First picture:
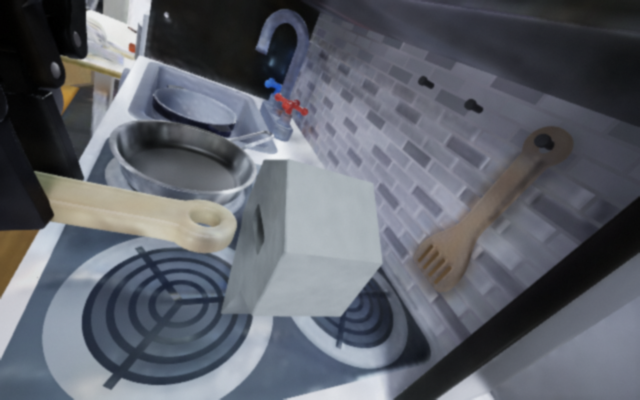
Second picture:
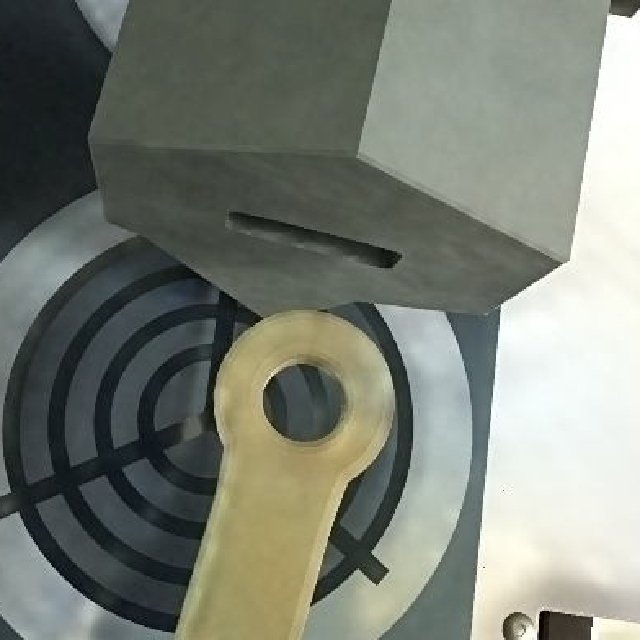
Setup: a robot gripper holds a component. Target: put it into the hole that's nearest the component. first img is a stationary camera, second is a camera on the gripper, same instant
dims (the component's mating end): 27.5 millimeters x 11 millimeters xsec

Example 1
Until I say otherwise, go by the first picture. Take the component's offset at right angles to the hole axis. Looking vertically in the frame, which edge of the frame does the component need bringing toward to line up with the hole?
The top edge
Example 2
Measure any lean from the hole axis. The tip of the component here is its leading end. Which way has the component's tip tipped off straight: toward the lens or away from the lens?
Toward the lens, by 4°.
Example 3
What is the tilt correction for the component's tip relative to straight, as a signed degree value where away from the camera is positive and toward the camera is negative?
+4°
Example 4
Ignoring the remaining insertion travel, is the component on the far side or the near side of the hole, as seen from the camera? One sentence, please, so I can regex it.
It is on the near side.
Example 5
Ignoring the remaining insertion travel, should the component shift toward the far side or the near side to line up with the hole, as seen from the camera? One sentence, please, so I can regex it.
It should shift toward the far side.
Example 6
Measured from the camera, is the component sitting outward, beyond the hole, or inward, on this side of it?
Inward
